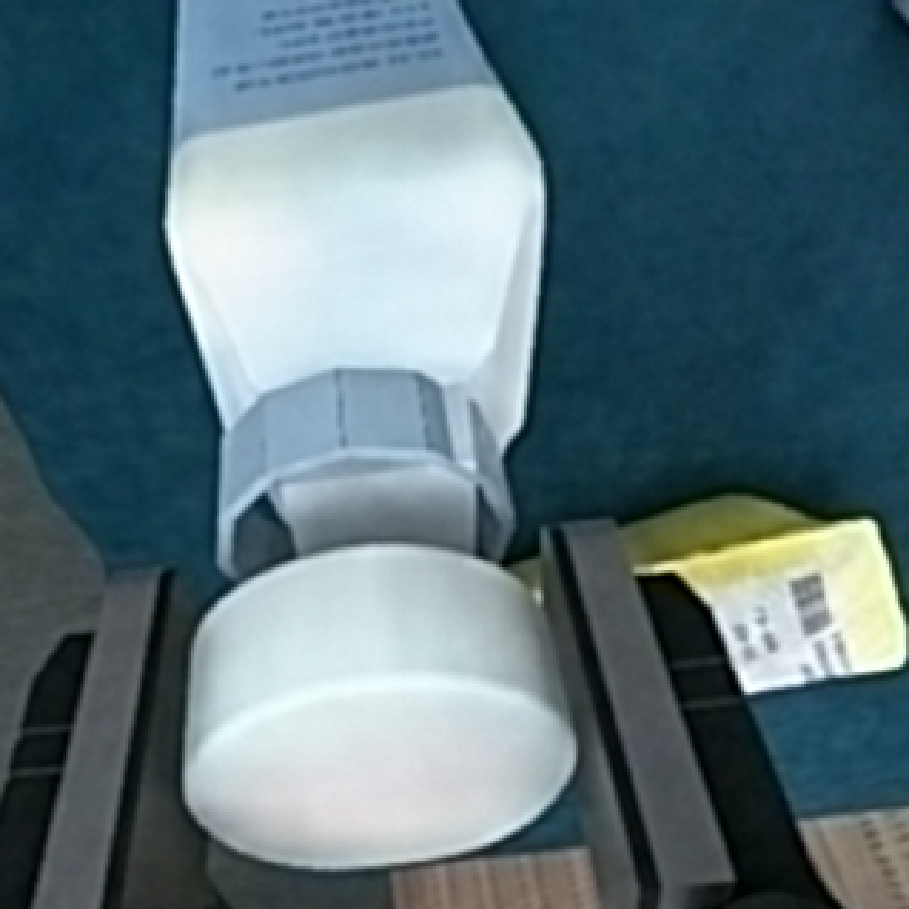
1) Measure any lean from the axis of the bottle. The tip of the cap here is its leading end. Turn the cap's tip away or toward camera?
toward

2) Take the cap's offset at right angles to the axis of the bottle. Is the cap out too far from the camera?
Yes

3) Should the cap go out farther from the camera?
No

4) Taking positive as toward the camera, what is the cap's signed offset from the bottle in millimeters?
-2.1 mm
